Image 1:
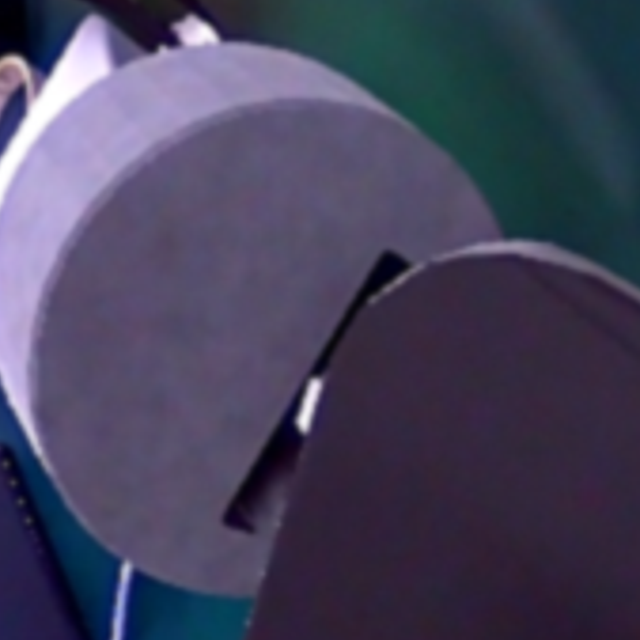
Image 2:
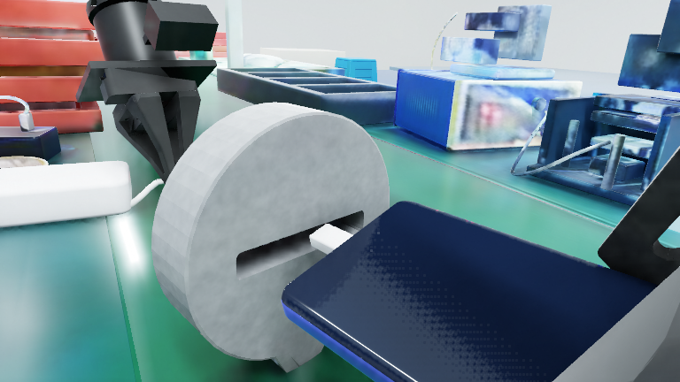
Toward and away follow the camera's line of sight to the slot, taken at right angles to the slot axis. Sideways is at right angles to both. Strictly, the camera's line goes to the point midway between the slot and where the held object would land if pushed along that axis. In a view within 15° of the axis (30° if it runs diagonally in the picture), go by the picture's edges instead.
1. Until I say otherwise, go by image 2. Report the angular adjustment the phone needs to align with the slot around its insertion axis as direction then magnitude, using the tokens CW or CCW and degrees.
CW 15
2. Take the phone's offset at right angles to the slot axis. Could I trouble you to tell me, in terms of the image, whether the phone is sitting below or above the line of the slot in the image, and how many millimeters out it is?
Above, 4.7 mm
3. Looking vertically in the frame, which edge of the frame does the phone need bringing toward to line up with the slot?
The bottom edge
